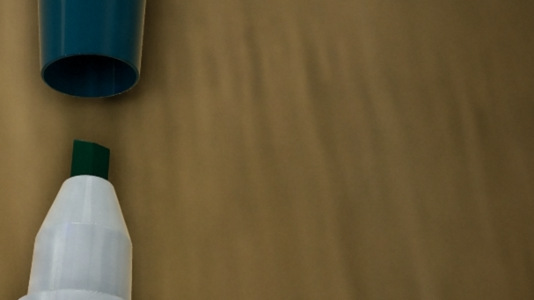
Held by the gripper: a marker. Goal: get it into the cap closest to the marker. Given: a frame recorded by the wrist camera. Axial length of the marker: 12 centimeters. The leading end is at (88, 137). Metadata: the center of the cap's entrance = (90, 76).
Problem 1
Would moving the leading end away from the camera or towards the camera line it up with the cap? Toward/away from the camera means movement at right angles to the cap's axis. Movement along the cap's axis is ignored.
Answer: Away

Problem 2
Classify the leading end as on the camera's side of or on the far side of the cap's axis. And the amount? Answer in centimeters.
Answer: 0.50 cm to the camera's side
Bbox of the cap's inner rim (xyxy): [44, 54, 136, 96]
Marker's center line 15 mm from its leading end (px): (79, 242)
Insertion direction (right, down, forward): [0.02, -0.93, 0.37]
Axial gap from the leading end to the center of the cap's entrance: 1.15 cm
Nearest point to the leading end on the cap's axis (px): (88, 152)

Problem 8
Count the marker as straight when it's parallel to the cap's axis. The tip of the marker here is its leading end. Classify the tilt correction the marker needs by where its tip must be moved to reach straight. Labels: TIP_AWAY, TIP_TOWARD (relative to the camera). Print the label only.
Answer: TIP_TOWARD

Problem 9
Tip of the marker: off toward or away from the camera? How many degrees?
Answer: Away, 6°

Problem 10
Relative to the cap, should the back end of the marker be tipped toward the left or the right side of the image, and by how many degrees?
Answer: Toward the right side, 3 degrees

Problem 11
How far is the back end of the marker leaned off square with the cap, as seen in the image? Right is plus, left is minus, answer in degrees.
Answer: -3°
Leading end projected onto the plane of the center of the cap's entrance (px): (90, 59)
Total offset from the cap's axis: 0.50 cm
